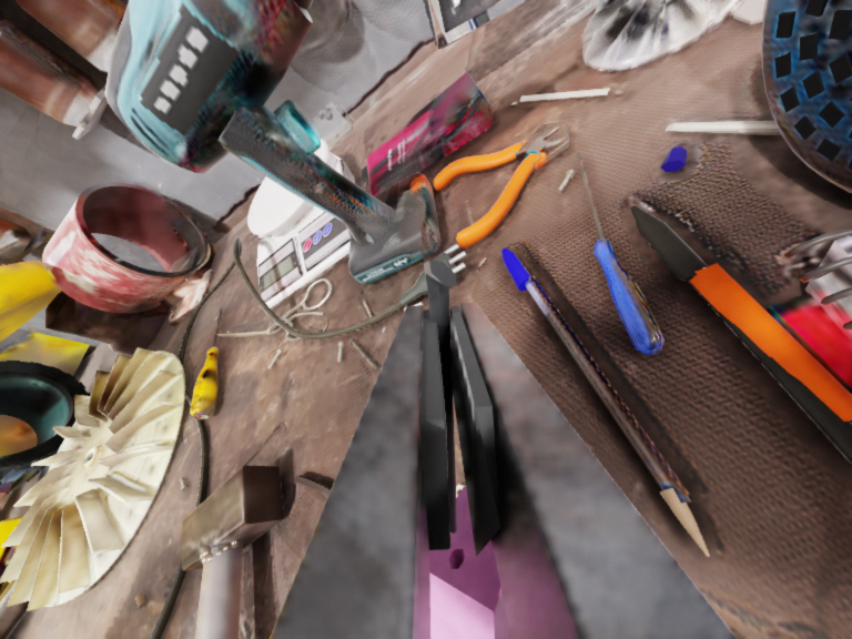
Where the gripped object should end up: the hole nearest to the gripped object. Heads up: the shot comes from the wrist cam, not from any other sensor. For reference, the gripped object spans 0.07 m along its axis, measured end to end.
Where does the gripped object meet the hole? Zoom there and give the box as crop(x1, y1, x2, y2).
crop(350, 390, 570, 610)
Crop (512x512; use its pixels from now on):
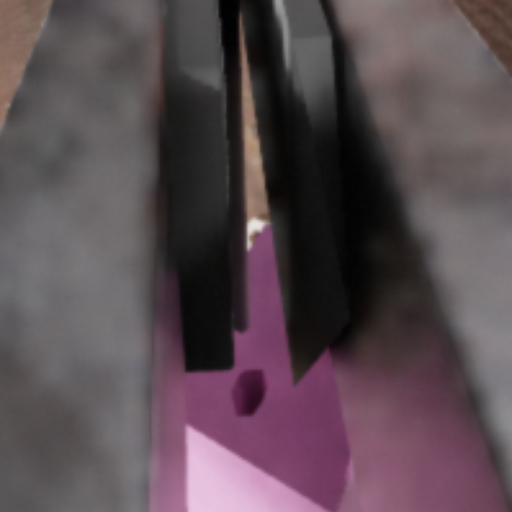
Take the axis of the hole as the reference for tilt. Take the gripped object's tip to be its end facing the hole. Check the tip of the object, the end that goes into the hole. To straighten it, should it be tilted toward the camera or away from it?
Toward the camera
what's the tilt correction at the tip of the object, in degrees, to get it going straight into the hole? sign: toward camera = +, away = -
+2°
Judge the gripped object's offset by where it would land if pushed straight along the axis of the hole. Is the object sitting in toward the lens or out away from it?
in
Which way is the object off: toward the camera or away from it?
Toward the camera, 1.6 mm.
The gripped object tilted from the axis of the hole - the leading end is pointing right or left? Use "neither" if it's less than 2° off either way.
neither
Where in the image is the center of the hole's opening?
(248, 391)
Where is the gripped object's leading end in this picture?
(244, 329)
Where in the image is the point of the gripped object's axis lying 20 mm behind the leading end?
(233, 176)
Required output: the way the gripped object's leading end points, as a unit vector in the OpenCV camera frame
[0.08, 0.97, 0.23]
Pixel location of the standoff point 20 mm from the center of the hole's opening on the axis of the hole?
(240, 245)
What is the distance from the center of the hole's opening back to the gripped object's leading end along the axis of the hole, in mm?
10.5 mm
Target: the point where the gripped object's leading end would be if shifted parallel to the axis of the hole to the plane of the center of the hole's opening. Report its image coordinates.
(249, 405)
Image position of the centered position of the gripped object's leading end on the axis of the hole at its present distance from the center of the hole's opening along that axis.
(244, 316)
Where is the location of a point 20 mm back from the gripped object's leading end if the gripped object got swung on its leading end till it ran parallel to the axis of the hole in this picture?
(235, 172)
